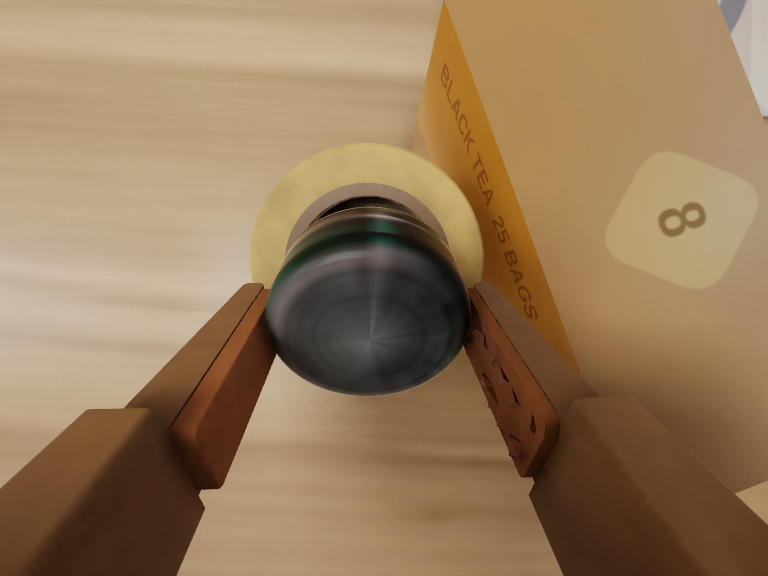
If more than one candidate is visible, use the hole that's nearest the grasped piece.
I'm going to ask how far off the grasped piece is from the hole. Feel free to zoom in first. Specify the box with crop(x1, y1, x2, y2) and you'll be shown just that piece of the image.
crop(220, 150, 520, 450)
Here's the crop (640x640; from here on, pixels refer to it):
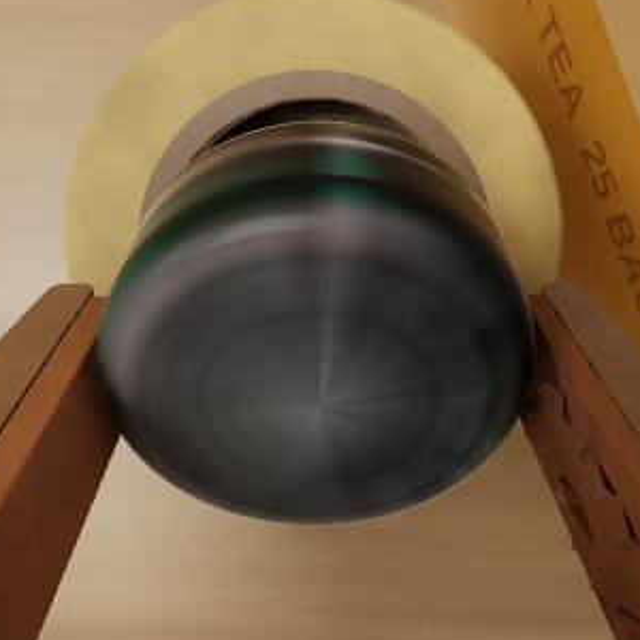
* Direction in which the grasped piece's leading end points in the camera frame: [-0.04, -0.57, 0.82]

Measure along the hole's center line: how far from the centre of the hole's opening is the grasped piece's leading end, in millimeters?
Can't tell exactly when looking along the axis: roughly 12 to 23 mm. A look from the side would help.
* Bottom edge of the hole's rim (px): (319, 398)
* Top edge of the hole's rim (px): (315, 96)
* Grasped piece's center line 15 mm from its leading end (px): (321, 395)
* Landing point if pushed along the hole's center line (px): (321, 260)

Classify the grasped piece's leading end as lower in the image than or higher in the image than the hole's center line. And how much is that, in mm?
Lower, 0.5 mm
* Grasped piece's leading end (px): (321, 300)

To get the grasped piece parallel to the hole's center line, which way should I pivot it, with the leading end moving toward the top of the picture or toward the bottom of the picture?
Down
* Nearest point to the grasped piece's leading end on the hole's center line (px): (316, 296)
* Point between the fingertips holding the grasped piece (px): (321, 341)
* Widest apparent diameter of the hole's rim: 307 px
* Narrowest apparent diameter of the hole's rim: 299 px
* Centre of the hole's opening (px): (317, 257)
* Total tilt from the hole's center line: 20°
